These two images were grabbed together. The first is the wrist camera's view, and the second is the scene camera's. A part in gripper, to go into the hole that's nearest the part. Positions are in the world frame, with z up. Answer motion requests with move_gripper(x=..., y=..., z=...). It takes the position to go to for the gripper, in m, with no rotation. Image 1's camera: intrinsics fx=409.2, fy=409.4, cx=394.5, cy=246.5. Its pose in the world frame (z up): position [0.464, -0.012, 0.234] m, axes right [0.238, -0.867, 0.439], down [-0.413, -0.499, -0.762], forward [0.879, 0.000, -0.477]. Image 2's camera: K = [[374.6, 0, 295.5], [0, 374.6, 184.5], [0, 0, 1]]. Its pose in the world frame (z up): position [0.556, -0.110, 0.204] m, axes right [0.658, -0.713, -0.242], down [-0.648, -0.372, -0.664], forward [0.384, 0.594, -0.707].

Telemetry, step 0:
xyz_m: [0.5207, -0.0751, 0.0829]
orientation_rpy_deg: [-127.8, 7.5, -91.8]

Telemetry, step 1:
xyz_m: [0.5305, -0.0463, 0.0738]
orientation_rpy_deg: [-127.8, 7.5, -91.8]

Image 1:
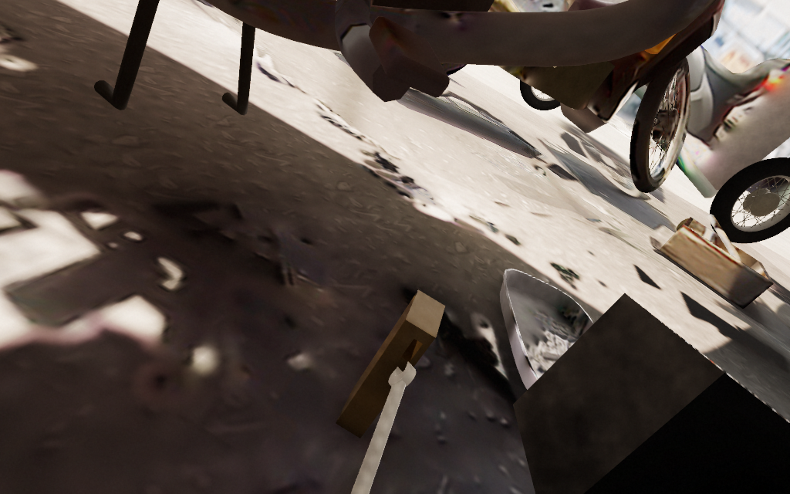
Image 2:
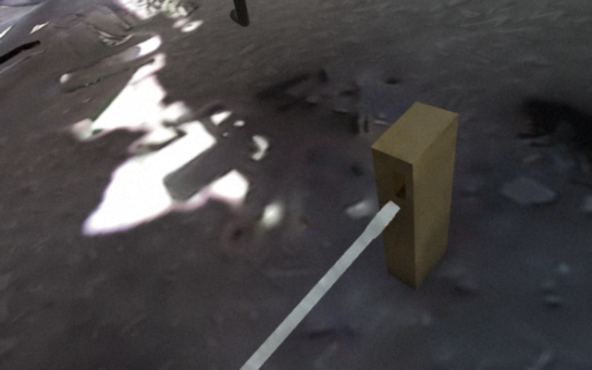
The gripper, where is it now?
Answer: [0.5305, -0.0463, 0.0738]
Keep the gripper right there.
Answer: move_gripper(x=0.5305, y=-0.0463, z=0.0738)
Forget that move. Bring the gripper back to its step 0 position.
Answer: move_gripper(x=0.5207, y=-0.0751, z=0.0829)
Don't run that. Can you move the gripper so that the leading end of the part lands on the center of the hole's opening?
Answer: move_gripper(x=0.5377, y=-0.0453, z=0.0800)
